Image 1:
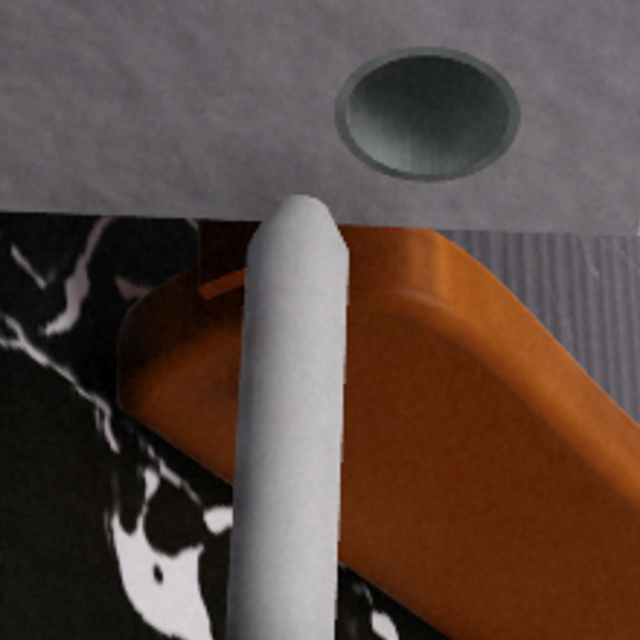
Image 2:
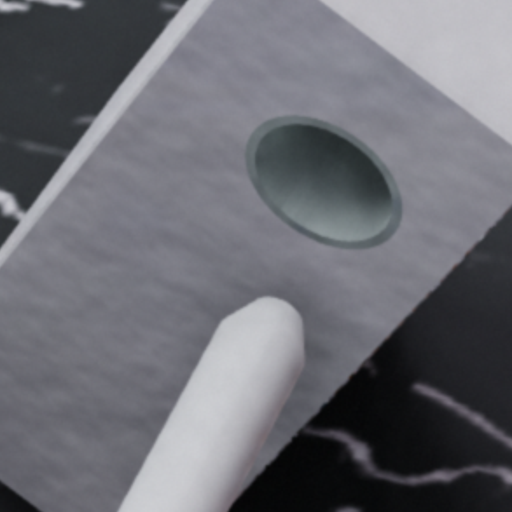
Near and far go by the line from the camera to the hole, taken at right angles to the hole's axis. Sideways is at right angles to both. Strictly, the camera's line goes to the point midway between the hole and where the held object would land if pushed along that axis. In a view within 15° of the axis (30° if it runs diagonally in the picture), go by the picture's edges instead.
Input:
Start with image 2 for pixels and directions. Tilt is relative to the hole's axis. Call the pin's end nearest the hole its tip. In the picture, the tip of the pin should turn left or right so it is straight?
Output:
right

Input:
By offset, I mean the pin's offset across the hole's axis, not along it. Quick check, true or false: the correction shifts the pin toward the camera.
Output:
True
